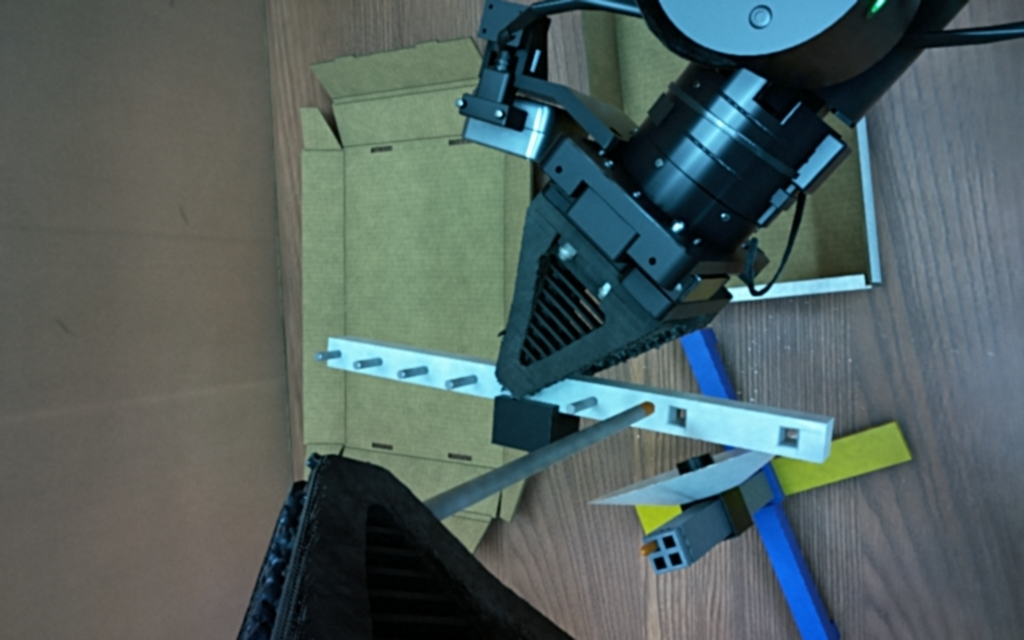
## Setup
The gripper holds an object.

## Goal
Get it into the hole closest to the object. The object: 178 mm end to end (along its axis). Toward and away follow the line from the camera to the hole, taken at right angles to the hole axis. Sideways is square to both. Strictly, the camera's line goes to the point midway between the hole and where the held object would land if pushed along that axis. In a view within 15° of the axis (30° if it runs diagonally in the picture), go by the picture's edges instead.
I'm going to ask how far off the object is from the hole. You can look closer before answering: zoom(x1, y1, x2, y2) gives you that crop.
zoom(600, 370, 700, 470)
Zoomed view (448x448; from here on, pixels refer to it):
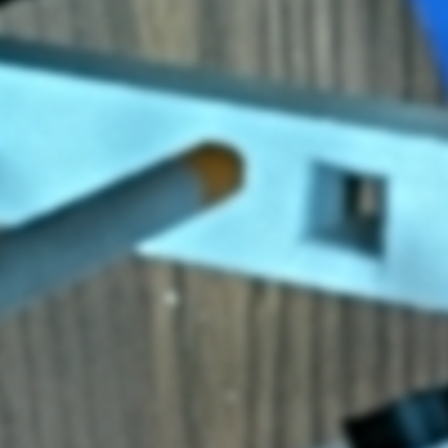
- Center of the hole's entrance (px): (344, 209)
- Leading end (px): (233, 163)
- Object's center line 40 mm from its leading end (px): (43, 253)
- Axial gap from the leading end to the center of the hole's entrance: 12.6 mm
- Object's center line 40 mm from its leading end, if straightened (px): (33, 238)
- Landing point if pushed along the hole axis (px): (286, 143)
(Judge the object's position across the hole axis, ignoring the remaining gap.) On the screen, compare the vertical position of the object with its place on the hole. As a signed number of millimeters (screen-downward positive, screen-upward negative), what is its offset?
-6.8 mm
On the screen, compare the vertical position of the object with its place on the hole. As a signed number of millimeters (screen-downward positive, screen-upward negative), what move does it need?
+6.8 mm
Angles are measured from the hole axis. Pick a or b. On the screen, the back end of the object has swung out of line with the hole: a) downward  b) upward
a
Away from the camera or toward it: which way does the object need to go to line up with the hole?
toward
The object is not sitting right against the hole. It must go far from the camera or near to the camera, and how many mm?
Near to the camera, by 2.3 mm.
